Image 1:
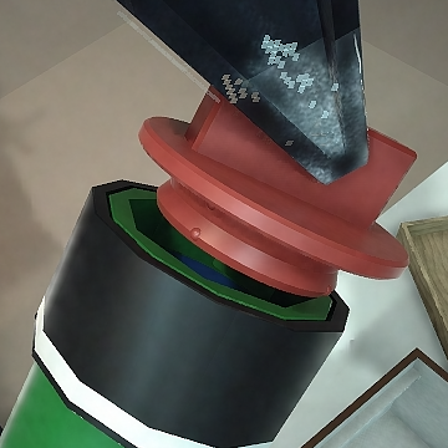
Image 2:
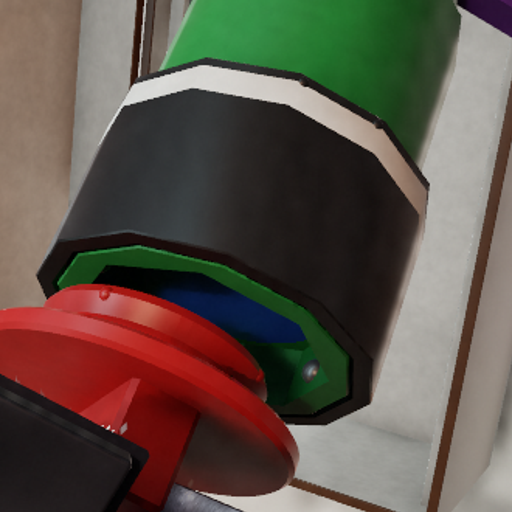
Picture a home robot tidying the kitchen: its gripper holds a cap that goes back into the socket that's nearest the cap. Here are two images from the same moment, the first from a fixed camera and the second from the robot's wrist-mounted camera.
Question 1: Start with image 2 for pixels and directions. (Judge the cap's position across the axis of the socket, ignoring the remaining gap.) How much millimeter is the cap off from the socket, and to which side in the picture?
6.3 mm to the left
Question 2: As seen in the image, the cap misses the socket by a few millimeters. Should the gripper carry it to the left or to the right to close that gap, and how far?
To the right, 6.3 mm
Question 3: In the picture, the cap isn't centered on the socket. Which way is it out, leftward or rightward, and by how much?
Leftward, 6.3 mm
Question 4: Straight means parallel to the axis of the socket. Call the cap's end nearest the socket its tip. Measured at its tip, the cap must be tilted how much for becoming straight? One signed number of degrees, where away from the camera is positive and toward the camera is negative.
+2°
